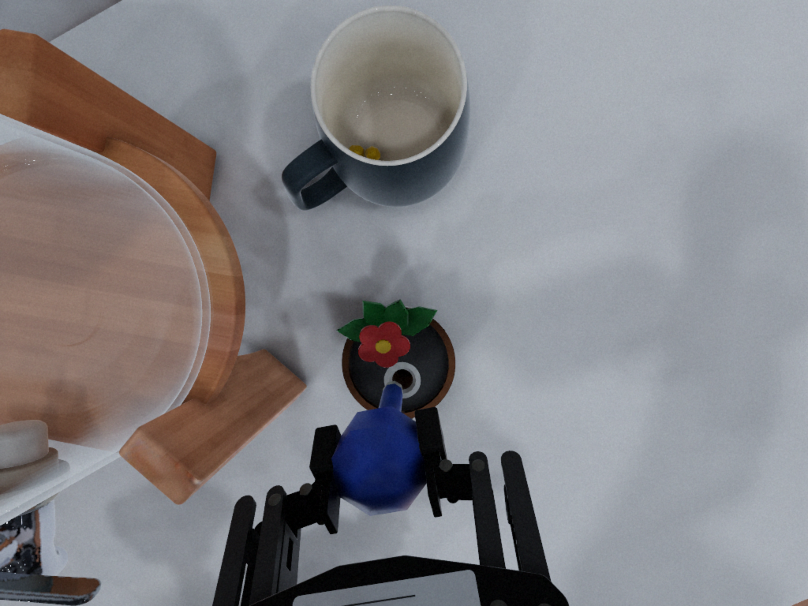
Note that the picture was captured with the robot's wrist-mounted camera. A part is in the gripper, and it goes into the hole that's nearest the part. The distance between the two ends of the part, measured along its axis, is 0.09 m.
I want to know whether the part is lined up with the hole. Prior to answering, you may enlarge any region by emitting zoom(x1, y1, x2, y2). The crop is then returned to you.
zoom(330, 330, 430, 430)
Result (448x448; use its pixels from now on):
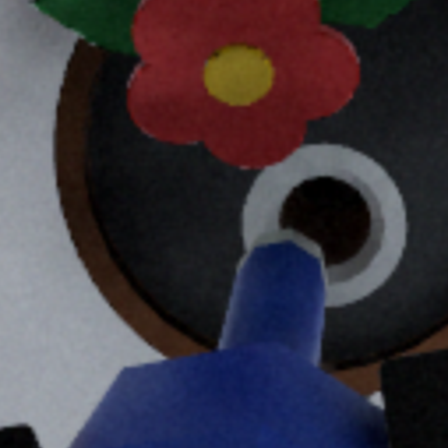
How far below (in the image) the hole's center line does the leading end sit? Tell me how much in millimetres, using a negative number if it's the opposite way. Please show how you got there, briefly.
Leading end at (284, 263), hole at (324, 225)
Gap along the axis ≈ 23.0 mm
Pushed straight in, it lands at (296, 219)
Its miss has a component of 6.1 px toward the top of the picture
Scale that way ≈ 7.4 px/mm
Offset = 6.1 / 7.4 = 0.8 mm
Final answer: -0.8
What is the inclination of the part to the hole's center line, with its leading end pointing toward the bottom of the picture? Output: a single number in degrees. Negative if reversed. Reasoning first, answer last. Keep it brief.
Leading end at (284, 263)
30 mm back along its center line: (267, 361)
If it were straight, that would be at (265, 336)
The difference has a component of 25.9 px toward the bottom of the picture
At about 9.4 px/mm, that's 25.9 / 9.4 = 2.8 mm
Its rear end leans asin(2.8 / 30) = 5° that way, so its leading end points toward the top of the picture
Final answer: -5
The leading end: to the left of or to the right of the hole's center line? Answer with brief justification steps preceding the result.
Leading end at (284, 263), hole at (324, 225)
Gap along the axis ≈ 23.0 mm
Pushed straight in, it lands at (296, 219)
Its miss has a component of 27.6 px left
Scale that way ≈ 7.46 px/mm
Offset = 27.6 / 7.46 = 3.7 mm
Final answer: Left
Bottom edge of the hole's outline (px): (324, 281)
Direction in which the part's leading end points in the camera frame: [0.04, -0.14, 0.99]
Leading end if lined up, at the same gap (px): (315, 270)
